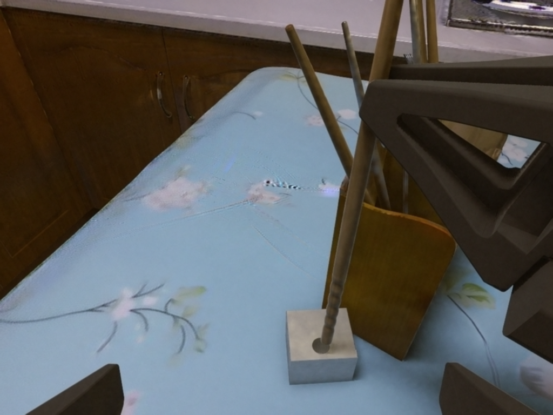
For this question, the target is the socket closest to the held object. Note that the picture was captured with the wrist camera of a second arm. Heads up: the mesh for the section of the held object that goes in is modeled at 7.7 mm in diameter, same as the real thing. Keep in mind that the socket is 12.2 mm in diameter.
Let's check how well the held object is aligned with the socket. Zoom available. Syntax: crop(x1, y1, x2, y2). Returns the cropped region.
crop(290, 290, 390, 390)
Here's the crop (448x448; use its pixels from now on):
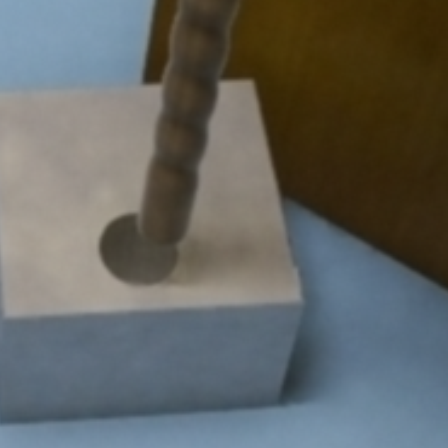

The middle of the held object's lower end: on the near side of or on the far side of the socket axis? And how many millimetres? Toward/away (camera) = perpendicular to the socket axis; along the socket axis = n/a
2.5 mm to the near side

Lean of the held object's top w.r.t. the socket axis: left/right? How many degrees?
1 degree right

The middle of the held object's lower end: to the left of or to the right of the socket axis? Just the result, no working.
Right

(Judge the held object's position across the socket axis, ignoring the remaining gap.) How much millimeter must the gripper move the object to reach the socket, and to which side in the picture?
3.0 mm to the left

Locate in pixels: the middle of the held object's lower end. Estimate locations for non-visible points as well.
(162, 226)

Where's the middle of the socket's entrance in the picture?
(138, 249)

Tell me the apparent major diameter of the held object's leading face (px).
53

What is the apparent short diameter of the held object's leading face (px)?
47

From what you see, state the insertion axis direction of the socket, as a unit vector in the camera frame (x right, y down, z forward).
[0.00, 0.75, 0.66]

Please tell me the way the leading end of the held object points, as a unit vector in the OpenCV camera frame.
[-0.02, 0.74, 0.67]

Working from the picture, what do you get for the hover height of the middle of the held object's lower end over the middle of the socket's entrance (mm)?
12.2

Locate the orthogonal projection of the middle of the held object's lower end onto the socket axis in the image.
(144, 207)

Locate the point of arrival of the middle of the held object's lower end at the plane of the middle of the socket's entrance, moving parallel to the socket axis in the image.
(156, 267)
